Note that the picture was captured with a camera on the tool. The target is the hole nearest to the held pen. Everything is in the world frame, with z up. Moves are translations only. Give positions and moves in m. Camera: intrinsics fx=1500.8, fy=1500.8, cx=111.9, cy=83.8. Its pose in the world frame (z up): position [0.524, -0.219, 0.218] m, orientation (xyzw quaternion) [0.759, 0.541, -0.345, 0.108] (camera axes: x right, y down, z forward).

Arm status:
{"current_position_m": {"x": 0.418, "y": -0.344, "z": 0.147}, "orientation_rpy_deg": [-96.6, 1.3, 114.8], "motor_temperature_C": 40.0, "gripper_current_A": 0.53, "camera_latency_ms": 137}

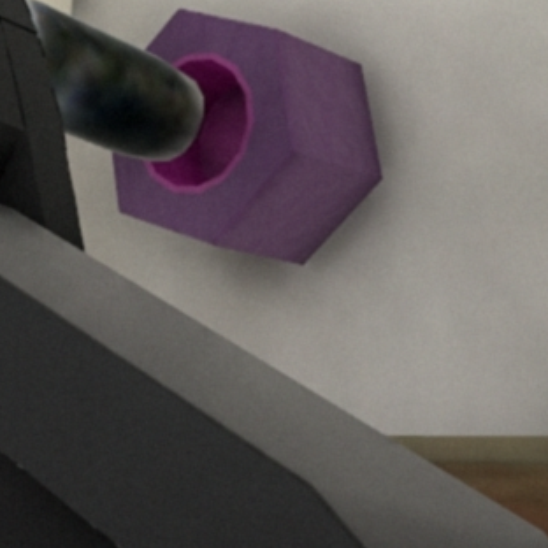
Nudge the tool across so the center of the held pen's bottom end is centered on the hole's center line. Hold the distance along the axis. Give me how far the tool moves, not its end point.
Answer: {"x": -0.004, "y": -0.004, "z": 0.000}
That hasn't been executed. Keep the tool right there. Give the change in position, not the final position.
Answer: {"x": 0.000, "y": 0.000, "z": 0.000}
